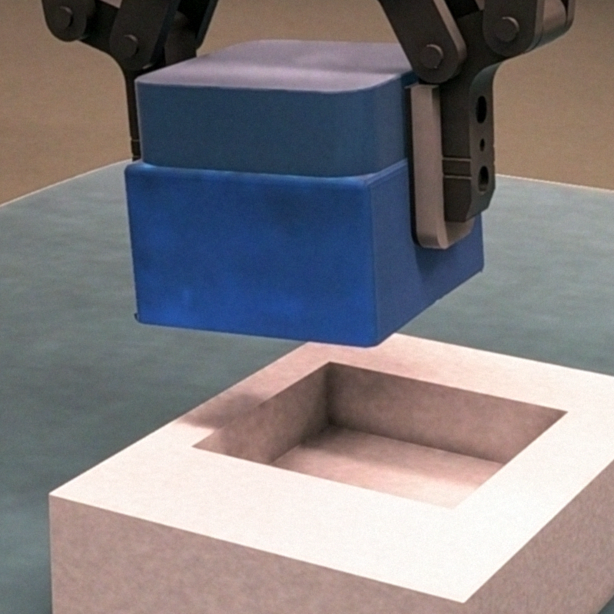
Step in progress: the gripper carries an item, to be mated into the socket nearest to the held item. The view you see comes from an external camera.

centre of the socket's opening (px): [385, 428]
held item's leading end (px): [314, 297]
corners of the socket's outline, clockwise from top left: [189, 447], [329, 361], [569, 411], [452, 510]
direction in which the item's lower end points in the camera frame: [0.05, 0.95, 0.32]
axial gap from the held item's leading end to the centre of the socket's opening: 29.8 mm
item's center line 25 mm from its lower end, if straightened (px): [316, 197]
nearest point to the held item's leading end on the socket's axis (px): [389, 312]
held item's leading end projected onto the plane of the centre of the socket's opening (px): [312, 411]
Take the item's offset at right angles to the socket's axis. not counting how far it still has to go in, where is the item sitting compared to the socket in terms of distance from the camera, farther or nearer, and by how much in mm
farther, 10.0 mm
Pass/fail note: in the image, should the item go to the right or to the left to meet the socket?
To the right
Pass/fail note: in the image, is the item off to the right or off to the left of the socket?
Off to the left
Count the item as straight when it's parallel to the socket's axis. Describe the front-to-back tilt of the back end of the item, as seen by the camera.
Leaning away from the camera
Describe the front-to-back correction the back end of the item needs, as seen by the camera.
Leaning toward the camera
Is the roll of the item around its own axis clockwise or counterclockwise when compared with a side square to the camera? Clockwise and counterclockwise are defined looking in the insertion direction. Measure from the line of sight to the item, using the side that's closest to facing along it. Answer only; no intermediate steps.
clockwise
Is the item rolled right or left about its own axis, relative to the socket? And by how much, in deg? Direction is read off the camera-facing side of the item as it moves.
1.5° right
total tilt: 4.7°
